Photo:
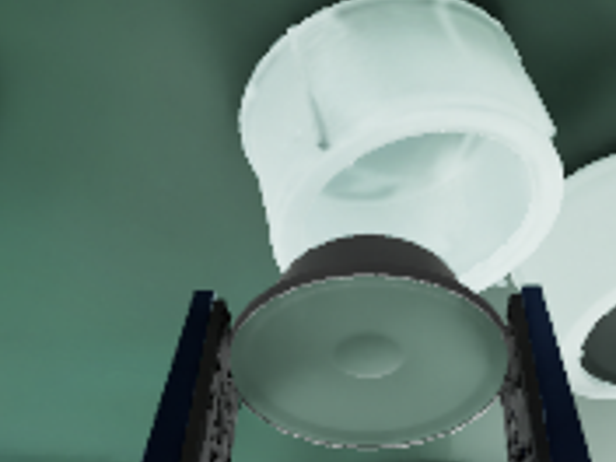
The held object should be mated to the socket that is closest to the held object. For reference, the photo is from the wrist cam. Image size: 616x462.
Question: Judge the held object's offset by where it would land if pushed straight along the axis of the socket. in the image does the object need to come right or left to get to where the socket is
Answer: right
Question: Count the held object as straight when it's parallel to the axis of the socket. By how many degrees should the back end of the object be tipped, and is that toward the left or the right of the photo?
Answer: 11°, toward the right.
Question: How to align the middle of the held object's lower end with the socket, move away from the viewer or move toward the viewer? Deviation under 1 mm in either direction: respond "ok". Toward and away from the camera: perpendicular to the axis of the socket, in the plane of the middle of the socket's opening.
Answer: away
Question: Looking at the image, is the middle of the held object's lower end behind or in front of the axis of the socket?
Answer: in front
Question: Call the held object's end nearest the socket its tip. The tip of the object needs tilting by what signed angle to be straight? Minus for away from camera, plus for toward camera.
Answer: +6°
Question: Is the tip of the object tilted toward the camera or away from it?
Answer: away
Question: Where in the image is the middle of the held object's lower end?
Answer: (368, 289)
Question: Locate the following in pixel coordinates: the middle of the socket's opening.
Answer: (422, 222)
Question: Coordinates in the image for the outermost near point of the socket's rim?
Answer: (400, 140)
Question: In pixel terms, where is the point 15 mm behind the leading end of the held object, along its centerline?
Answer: (368, 351)
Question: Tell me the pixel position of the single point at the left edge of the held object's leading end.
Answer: (284, 302)
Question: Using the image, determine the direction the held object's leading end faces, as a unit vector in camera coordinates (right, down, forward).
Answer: [0.05, -0.68, 0.74]
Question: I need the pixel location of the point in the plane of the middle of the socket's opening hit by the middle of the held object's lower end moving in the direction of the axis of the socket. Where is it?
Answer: (350, 221)
